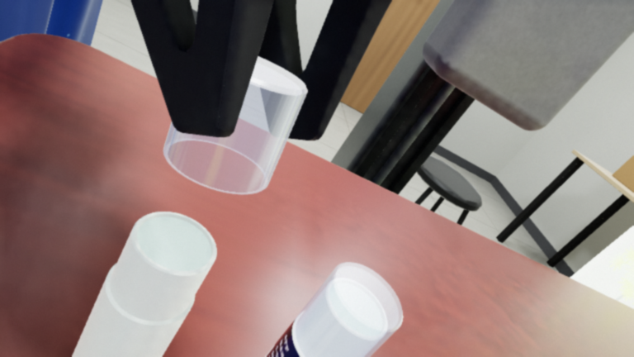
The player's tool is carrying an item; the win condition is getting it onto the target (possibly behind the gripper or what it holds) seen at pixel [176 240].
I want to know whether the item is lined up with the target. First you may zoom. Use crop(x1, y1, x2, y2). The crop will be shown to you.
crop(120, 60, 360, 300)
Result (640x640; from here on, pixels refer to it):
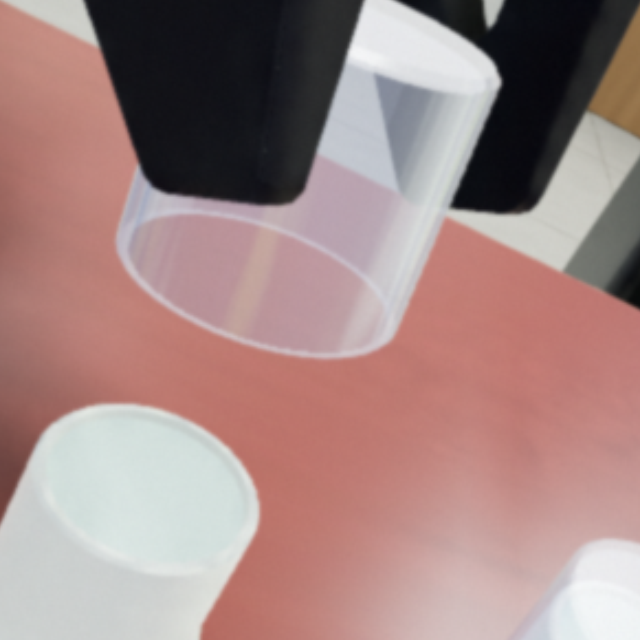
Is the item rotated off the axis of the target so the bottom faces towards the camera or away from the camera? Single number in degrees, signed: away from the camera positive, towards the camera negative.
-5.8
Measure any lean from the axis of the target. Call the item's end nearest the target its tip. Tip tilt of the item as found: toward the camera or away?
As found, the tip is tilted 5.8° toward the camera.
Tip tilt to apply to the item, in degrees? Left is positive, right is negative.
+6.7°
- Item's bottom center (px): (262, 278)
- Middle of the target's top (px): (152, 481)
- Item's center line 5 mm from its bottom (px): (280, 229)
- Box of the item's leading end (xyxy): [115, 209, 396, 359]
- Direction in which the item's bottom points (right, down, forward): [-0.40, 0.84, 0.37]
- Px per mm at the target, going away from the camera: 7.1
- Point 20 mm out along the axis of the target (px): (230, 330)
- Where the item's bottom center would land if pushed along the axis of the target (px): (156, 483)
